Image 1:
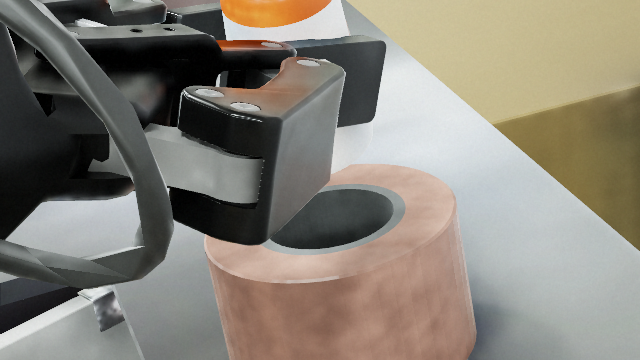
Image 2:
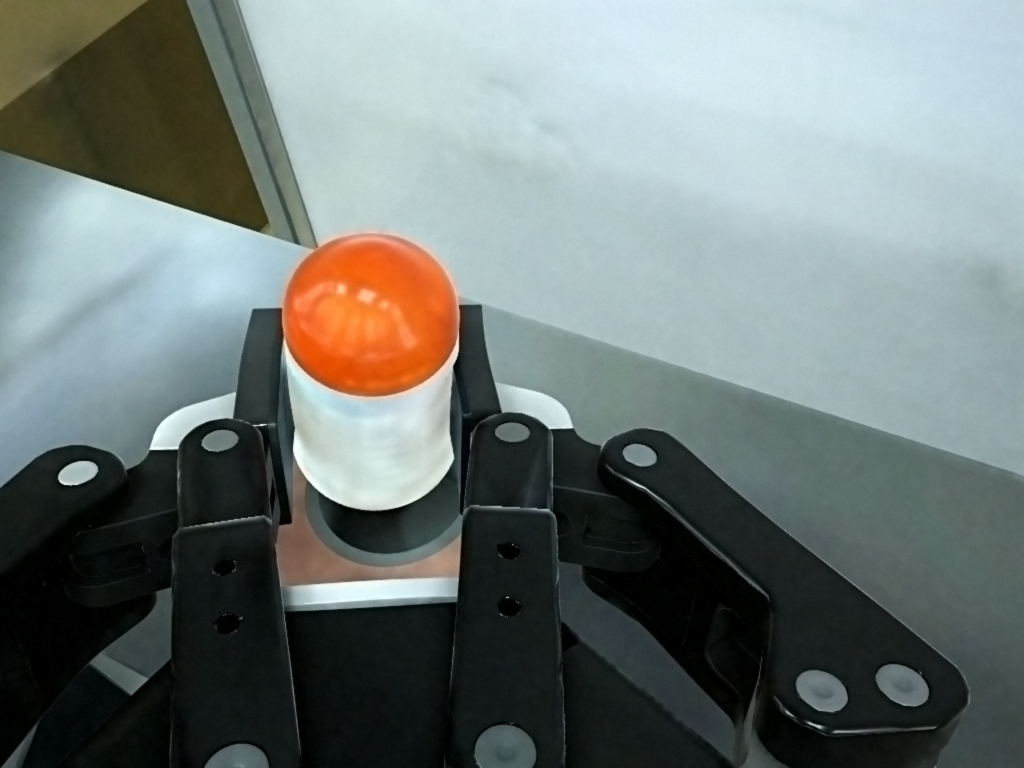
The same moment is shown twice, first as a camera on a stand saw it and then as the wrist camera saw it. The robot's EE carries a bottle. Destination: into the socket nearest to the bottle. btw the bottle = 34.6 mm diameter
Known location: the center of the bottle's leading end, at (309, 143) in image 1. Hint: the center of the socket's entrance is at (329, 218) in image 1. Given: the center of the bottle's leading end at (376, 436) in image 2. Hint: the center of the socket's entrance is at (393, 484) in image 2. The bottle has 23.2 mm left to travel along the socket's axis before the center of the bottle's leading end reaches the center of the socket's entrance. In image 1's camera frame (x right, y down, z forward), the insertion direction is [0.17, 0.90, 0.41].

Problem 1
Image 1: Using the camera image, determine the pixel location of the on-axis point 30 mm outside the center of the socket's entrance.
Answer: (310, 116)
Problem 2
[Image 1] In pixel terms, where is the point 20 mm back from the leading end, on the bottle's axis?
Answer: (296, 81)
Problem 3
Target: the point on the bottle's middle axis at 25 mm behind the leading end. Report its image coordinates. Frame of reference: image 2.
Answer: (374, 379)
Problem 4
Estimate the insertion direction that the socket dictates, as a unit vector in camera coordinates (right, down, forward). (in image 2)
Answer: [0.05, 0.60, 0.80]
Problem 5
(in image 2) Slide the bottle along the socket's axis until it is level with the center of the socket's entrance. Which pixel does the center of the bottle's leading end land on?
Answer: (393, 491)
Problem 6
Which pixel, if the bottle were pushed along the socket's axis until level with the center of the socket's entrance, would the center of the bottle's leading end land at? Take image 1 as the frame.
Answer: (324, 221)
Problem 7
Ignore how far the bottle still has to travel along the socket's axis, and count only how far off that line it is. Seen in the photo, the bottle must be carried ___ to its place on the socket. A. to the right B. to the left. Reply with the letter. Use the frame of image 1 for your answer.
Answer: A
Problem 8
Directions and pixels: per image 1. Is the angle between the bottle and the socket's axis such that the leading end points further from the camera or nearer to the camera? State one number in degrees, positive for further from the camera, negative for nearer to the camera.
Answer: 13
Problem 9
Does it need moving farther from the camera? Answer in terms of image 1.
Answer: Yes.
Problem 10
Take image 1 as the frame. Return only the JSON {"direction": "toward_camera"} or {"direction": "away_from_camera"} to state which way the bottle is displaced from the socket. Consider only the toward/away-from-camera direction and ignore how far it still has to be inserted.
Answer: {"direction": "toward_camera"}
